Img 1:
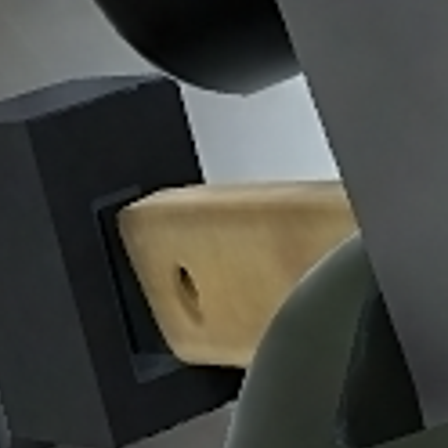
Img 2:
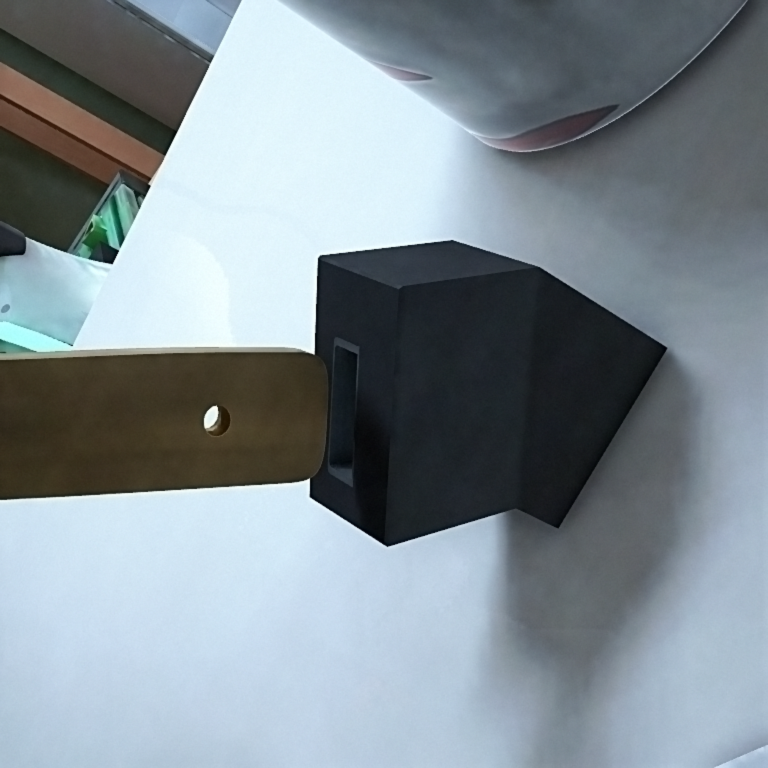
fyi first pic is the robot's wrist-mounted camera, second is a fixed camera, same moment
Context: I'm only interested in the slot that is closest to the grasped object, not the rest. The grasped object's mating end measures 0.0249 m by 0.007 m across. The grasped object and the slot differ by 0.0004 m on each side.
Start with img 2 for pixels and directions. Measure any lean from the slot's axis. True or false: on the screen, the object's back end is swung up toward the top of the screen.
True
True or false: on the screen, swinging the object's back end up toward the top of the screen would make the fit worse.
True
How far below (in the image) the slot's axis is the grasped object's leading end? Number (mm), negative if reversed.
-0.5
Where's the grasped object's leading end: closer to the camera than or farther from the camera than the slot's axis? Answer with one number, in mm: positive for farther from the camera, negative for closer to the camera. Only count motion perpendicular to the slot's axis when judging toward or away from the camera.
-1.0
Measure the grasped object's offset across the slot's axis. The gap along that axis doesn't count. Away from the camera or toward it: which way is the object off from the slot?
toward
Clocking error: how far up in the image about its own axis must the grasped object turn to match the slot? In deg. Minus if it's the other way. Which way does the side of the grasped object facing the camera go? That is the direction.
-7
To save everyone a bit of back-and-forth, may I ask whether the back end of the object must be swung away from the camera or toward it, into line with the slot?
Toward
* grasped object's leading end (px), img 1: [160, 278]
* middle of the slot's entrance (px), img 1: [138, 284]
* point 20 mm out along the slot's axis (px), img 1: [206, 288]
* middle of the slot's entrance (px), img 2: [342, 411]
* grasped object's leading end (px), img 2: [319, 413]
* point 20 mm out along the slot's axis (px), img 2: [254, 430]
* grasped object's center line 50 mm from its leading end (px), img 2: [55, 423]
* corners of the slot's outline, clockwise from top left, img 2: [334, 343], [357, 354], [351, 479], [329, 465]
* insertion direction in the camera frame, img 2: [0.79, -0.16, 0.59]
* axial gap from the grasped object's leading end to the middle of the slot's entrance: 6.0 mm
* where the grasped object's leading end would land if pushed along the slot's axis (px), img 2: [345, 408]
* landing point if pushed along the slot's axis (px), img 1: [140, 277]
